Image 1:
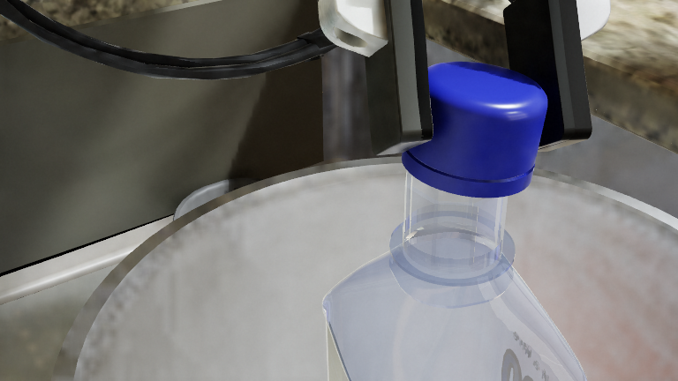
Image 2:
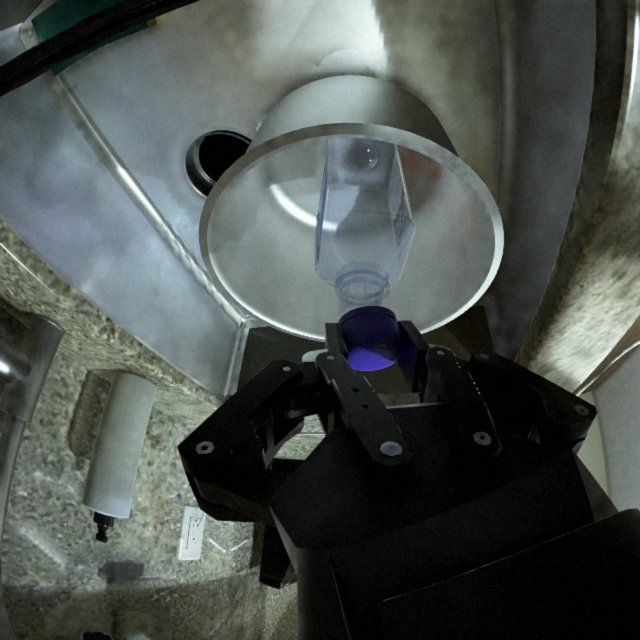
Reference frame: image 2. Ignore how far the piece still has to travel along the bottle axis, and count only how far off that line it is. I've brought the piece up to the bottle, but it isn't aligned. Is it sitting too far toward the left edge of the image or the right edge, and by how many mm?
The right edge, 3 mm

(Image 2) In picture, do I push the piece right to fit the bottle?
No

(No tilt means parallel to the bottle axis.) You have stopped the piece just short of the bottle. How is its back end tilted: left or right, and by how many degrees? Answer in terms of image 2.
Right, 7°

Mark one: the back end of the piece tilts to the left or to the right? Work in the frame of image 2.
right

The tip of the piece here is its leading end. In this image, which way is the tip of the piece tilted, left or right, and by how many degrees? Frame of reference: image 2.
Left, 7 degrees
